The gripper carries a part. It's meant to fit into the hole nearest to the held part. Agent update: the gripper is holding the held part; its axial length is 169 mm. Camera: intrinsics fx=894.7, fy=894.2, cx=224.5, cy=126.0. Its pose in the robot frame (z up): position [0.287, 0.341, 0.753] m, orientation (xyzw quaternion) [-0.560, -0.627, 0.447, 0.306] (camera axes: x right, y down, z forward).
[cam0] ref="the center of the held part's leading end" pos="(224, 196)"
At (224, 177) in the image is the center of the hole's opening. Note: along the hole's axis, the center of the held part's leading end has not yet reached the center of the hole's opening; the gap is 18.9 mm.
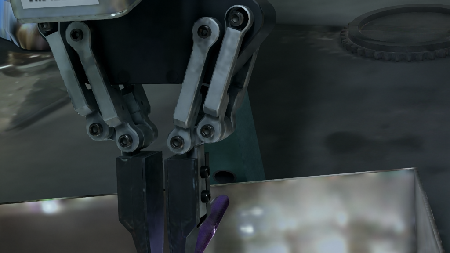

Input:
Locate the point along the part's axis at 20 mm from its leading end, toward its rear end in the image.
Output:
(212, 216)

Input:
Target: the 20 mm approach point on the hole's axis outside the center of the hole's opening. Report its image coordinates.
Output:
(217, 196)

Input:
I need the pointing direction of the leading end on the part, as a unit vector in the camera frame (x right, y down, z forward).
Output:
[0.27, -0.40, 0.87]

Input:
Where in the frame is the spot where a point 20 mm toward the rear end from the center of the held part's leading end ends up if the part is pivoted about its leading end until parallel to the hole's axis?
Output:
(216, 217)

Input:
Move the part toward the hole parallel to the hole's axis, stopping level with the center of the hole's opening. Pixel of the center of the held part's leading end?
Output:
(231, 178)

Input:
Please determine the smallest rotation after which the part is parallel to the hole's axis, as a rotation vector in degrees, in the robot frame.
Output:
[0, 2, 5]

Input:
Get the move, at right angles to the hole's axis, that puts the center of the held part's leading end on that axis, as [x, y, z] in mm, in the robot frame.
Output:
[0.0, -3.4, 0.7]

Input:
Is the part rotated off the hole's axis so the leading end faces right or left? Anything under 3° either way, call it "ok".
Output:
right

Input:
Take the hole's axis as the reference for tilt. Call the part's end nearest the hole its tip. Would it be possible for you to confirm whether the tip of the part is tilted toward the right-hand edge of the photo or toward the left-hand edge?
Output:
It is tilted toward the right-hand edge.

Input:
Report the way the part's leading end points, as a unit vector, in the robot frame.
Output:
[-1.00, 0.09, -0.03]

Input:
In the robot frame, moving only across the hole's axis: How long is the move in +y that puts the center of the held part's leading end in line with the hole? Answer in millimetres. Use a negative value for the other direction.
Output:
-3.4

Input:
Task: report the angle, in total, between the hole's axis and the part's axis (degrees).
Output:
5
